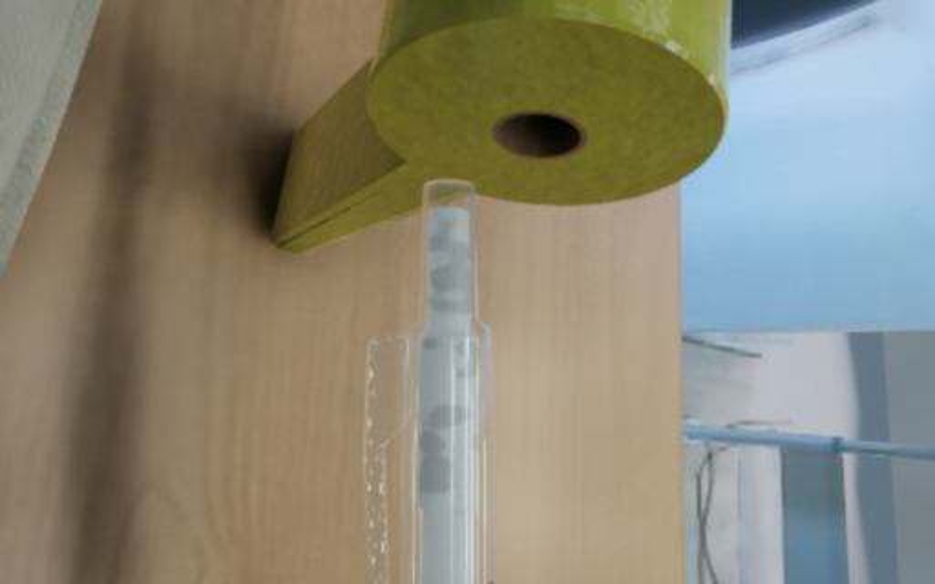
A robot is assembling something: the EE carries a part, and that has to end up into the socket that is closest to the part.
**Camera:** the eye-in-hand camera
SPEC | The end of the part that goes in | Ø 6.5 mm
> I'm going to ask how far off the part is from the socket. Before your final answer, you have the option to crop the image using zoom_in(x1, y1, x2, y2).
zoom_in(230, 0, 730, 500)
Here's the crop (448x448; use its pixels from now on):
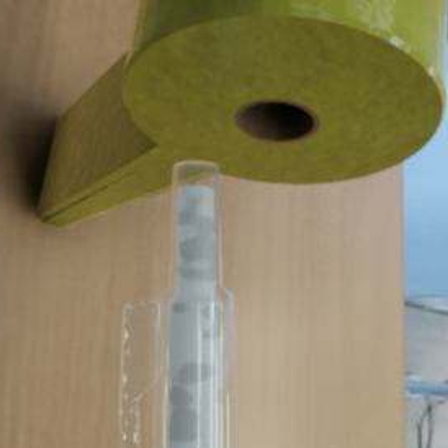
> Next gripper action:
Swing the part's back end 8 degrees left and 9 degrees closer to the camera, pivoting on its leading end. Move the part 9.1 mm right and 1.8 mm closer to the camera. Then guide it straight in.
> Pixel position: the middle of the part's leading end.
(196, 164)
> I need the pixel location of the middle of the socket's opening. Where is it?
(276, 122)
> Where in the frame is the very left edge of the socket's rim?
(240, 117)
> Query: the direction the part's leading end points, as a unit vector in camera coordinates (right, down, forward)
[0.00, -1.00, 0.09]
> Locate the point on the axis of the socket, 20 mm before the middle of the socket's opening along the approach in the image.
(258, 281)
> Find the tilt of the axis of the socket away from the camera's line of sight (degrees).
61 degrees
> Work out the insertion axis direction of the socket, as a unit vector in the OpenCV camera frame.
[0.13, -0.96, 0.24]
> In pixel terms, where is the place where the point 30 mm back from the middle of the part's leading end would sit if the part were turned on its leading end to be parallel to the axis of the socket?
(158, 416)
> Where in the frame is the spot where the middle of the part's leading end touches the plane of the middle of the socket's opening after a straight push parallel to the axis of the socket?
(202, 120)
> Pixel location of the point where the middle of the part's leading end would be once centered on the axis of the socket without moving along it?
(271, 167)
